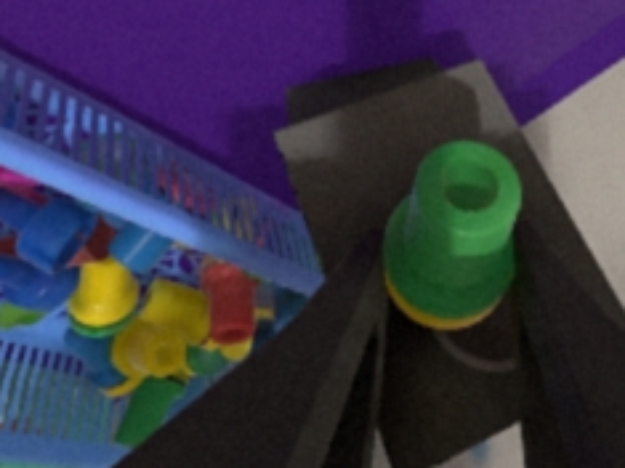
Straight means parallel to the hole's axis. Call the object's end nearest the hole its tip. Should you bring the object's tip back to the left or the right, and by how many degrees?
The right, 2°
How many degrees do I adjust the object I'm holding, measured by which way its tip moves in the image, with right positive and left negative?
2°
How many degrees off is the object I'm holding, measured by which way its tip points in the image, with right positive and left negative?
-2°
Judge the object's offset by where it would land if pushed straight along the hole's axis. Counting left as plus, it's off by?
9 mm
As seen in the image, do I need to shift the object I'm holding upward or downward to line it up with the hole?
downward
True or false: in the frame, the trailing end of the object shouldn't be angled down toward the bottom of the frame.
False
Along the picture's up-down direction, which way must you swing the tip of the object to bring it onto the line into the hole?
Upward
